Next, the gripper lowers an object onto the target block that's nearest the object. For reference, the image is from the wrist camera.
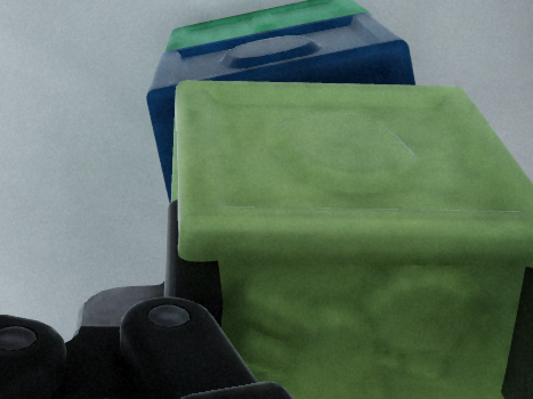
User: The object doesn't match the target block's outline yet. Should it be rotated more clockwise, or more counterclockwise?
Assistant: It should be rotated more counterclockwise.
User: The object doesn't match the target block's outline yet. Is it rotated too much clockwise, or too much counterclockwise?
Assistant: It's rotated too much clockwise.
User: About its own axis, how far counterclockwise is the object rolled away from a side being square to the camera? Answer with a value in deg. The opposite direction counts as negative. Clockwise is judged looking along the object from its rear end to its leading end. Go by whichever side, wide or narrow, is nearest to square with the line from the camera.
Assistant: -18.2
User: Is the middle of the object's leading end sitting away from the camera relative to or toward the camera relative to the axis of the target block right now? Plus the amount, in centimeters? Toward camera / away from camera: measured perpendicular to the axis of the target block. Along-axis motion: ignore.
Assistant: Away, 0.03 cm
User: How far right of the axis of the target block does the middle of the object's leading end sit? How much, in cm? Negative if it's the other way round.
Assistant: 0.08
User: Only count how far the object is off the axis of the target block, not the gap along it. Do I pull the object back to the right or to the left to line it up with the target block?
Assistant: left
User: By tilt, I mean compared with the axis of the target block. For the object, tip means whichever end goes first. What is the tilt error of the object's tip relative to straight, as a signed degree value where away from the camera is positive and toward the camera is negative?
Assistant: -12.1°
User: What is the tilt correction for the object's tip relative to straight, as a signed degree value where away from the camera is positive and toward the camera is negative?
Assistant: +12.1°
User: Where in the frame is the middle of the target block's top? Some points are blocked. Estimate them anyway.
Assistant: [300, 194]
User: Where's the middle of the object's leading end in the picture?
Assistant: [308, 207]
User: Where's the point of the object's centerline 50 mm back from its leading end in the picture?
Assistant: [352, 368]
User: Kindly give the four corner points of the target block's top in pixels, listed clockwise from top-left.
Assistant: [143, 91], [409, 38], [453, 295], [198, 339]
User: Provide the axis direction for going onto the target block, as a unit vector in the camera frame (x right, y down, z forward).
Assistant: [0.05, -0.19, 0.98]
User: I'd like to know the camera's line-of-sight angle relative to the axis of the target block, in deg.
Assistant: 17.1 deg
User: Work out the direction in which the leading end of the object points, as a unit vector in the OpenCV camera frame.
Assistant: [-0.01, -0.38, 0.92]
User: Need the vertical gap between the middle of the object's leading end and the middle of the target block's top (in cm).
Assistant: 0.86 cm
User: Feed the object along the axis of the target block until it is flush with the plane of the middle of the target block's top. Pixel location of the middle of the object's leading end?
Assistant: [304, 194]
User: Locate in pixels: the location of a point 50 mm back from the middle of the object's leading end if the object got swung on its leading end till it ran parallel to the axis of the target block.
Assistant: [336, 308]
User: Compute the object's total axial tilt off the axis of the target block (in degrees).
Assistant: 12.1 deg
